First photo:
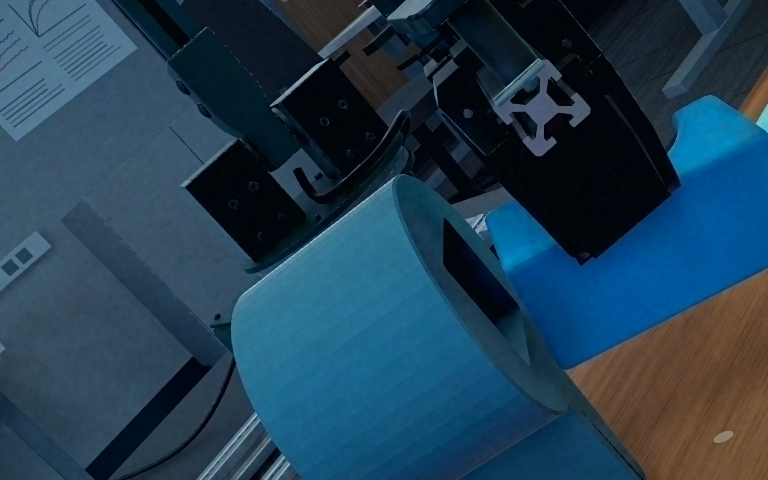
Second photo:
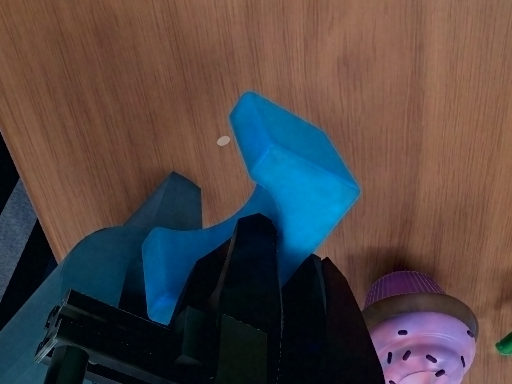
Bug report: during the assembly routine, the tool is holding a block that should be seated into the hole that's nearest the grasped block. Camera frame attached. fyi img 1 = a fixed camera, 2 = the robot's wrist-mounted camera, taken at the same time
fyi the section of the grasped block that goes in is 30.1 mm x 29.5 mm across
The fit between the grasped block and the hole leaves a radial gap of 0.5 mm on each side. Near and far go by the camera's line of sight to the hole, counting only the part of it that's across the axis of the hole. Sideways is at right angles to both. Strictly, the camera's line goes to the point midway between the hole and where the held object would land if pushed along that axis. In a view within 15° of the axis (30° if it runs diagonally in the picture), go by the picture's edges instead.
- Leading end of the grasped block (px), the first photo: (520, 292)
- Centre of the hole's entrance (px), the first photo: (485, 288)
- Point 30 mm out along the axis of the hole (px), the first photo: (594, 212)
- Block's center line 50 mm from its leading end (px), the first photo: (726, 188)
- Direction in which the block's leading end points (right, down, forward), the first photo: [-0.87, 0.46, 0.17]
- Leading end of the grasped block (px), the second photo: (186, 297)
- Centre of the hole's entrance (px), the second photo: (166, 319)
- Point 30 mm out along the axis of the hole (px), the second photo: (232, 260)
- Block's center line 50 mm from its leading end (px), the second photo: (289, 166)
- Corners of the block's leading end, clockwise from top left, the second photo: (138, 247), (219, 278), (236, 350), (145, 321)
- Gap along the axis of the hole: 6 mm
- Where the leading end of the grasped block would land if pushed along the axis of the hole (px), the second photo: (174, 308)
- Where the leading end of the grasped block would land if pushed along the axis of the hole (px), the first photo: (498, 307)
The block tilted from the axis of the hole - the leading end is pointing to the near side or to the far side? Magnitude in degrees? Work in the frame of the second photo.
Near side, 7 degrees
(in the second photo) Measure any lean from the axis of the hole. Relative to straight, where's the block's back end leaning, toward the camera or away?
It's leaning away from the camera.
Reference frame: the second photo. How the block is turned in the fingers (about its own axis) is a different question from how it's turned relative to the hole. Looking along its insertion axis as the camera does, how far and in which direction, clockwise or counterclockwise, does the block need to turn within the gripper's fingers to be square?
It needs to turn 7° clockwise in the fingers.
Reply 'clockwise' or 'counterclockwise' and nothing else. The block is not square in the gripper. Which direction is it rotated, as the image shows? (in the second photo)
counterclockwise
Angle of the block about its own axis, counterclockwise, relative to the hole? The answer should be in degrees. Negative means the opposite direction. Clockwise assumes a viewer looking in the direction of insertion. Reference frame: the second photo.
+8
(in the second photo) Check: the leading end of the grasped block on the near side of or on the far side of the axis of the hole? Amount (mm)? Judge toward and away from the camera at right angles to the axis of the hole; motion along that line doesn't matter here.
Far side, 5 mm
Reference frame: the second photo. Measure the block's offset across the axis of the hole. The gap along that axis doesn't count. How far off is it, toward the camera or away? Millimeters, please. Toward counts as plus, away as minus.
-5 mm
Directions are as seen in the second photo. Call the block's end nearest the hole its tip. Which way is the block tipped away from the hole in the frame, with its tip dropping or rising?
dropping
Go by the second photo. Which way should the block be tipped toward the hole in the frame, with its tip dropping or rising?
rising
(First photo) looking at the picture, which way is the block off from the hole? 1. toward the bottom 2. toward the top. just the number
1
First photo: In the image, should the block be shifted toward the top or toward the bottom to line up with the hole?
Toward the top
